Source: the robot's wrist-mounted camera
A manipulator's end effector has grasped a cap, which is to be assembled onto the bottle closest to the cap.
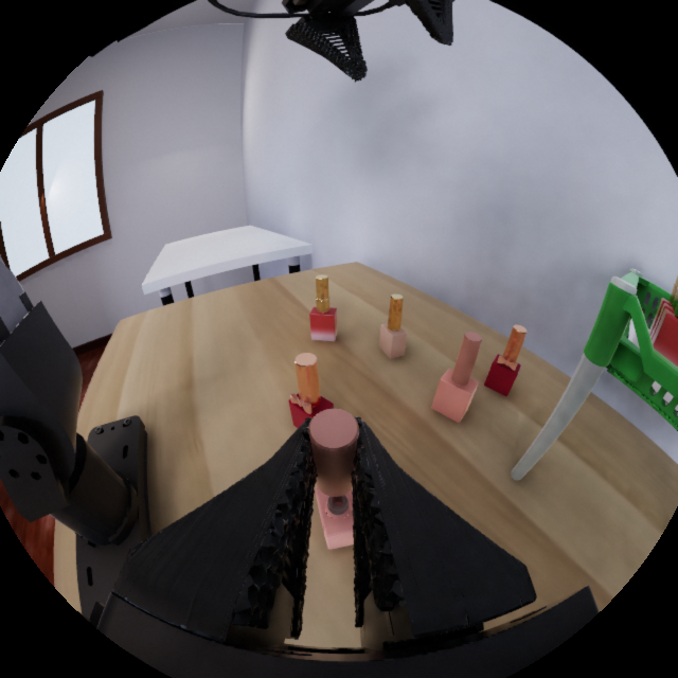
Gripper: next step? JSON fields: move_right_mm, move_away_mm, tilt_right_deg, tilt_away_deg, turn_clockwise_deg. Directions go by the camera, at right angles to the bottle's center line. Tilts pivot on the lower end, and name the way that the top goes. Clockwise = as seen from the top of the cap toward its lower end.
{"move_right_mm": 0.8, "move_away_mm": 0.3, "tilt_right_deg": -1, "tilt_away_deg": 6, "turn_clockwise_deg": 0}
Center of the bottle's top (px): (337, 500)
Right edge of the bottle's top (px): (347, 500)
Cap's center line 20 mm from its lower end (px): (334, 460)
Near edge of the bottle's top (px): (338, 509)
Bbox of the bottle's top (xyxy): [328, 492, 347, 509]
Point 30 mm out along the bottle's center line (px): (336, 475)
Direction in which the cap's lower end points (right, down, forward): [0.00, 0.78, 0.62]
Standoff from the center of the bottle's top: 27.6 mm
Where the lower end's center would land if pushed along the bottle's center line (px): (336, 501)
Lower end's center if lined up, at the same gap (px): (336, 478)
